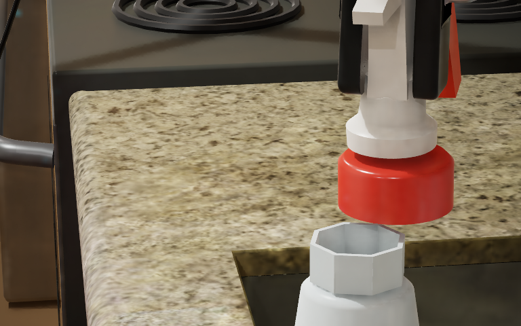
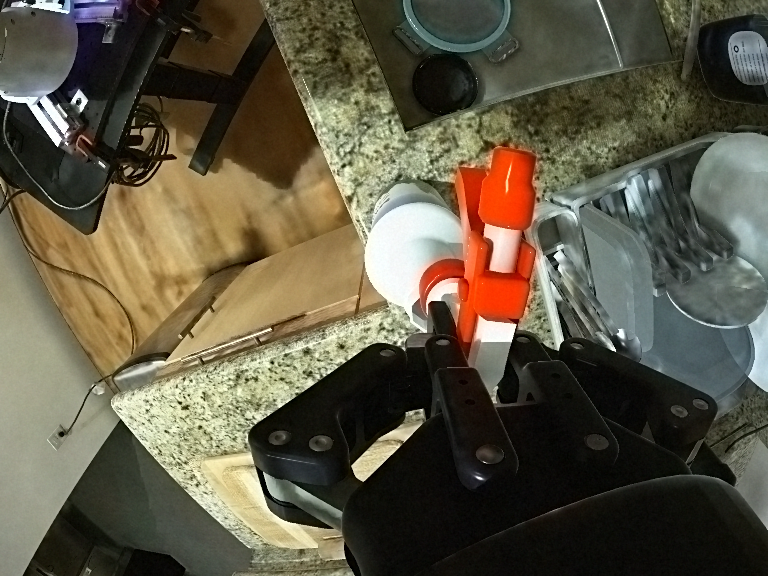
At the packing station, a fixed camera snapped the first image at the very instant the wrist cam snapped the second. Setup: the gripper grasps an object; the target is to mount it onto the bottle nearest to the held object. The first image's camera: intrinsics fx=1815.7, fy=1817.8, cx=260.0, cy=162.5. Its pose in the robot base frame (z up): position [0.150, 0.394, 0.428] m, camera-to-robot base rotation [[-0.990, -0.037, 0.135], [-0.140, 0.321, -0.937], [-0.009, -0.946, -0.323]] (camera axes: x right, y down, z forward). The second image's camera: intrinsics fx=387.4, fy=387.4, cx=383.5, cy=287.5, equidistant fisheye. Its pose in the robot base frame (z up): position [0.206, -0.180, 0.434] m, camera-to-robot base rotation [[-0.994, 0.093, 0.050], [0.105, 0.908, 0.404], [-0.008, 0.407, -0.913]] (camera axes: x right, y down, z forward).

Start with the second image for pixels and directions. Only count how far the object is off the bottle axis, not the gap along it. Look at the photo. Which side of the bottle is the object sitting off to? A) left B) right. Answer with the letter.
B
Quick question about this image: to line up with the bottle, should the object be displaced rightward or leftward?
It should be displaced leftward.
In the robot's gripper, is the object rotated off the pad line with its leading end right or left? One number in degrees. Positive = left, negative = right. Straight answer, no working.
-1
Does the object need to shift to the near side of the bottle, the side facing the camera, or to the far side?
far
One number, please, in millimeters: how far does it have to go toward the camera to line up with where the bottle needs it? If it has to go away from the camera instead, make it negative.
-14 mm
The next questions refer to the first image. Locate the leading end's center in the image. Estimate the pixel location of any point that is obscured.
(395, 203)
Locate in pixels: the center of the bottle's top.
(357, 239)
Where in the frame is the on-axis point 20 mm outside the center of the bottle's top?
(358, 171)
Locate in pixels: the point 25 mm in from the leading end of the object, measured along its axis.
(396, 120)
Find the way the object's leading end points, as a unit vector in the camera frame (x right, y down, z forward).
[0.02, 0.94, 0.34]
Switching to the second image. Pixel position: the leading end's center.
(449, 287)
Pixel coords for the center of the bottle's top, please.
(432, 311)
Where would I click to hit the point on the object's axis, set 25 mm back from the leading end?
(456, 310)
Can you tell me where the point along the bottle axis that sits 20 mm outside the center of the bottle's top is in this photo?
(436, 329)
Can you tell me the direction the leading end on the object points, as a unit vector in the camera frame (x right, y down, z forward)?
[0.01, -0.42, 0.91]
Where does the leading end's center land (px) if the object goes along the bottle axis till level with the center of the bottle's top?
(448, 283)
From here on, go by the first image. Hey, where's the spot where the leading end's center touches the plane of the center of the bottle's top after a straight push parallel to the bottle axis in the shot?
(395, 220)
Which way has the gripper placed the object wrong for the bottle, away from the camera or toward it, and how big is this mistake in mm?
Away from the camera, 15 mm.
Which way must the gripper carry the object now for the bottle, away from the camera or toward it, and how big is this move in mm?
Toward the camera, 15 mm.
